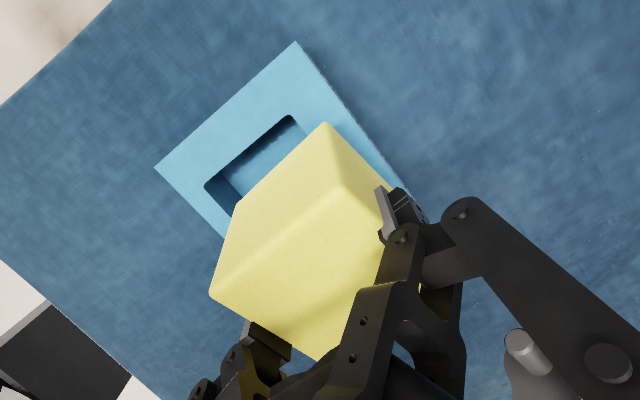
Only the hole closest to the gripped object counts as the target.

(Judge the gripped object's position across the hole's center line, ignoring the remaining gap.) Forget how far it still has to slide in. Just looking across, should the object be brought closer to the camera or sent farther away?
farther away
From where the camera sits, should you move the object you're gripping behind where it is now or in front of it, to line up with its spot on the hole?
Behind
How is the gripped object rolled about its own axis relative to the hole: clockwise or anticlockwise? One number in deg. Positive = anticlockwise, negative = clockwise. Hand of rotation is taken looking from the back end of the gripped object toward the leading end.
5
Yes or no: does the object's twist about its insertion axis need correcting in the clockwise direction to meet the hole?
Yes
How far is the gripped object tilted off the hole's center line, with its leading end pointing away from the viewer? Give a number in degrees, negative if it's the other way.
-9
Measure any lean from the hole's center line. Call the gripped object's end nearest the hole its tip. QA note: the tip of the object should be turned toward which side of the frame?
Right
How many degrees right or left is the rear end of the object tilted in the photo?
6° right.
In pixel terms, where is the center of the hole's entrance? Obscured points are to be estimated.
[281, 195]
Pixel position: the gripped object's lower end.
[322, 204]
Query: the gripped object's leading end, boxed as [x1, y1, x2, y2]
[234, 118, 408, 269]
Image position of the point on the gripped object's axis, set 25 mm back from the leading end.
[324, 230]
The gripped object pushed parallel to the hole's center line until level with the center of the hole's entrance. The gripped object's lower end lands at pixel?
[322, 193]
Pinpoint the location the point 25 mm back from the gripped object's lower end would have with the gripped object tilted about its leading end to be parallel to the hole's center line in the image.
[321, 222]
